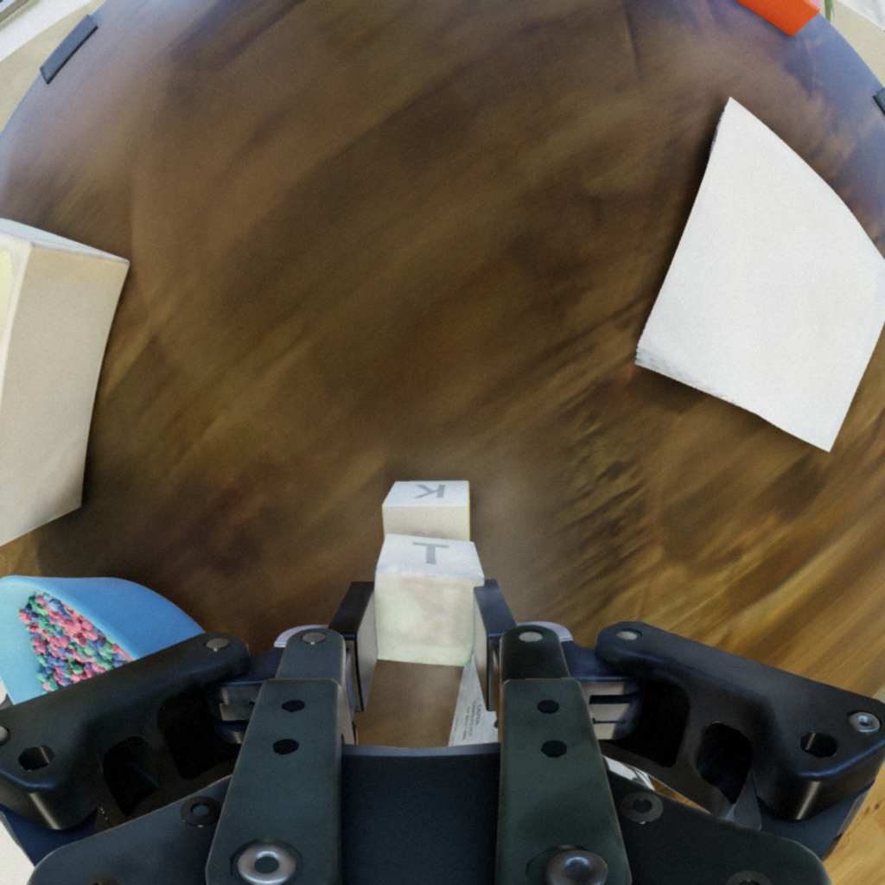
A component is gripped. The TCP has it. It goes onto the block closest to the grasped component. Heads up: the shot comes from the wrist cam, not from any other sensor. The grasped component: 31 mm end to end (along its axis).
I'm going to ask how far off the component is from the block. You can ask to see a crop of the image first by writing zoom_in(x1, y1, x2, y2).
zoom_in(320, 470, 520, 670)
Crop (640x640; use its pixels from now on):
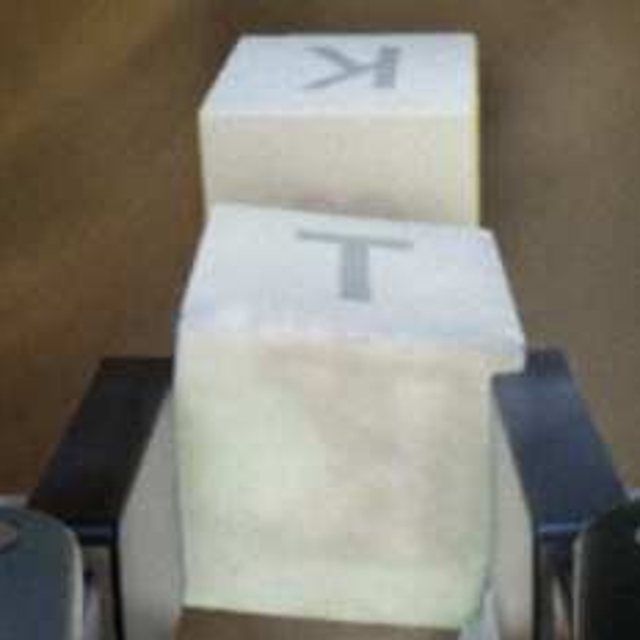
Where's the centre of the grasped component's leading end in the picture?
[337, 344]
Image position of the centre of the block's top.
[340, 238]
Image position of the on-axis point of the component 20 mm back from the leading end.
[337, 426]
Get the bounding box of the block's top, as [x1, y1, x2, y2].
[194, 106, 480, 360]
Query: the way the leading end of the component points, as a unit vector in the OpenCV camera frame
[-0.04, -0.10, 0.99]
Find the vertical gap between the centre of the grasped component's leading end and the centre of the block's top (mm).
3.8
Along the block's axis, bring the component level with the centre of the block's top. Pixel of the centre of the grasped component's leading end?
[340, 328]
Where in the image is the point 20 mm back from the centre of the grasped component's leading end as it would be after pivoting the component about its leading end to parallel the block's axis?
[319, 442]
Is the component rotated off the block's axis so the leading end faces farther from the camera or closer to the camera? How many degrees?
6° farther
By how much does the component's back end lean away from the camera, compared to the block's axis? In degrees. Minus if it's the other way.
-6
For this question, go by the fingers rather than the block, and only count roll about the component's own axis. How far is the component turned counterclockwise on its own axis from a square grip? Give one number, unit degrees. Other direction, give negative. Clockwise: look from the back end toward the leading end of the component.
-8
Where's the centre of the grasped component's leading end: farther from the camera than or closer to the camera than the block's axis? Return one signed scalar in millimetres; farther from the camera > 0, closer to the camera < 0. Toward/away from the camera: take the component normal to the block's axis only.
10.7
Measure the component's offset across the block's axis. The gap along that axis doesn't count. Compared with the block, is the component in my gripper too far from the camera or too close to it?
It's too far from the camera.
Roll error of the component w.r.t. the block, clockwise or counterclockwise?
clockwise
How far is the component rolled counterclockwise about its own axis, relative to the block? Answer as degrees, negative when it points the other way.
-8
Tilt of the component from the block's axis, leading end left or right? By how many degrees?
4° left
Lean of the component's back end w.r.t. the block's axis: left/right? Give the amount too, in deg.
4° right
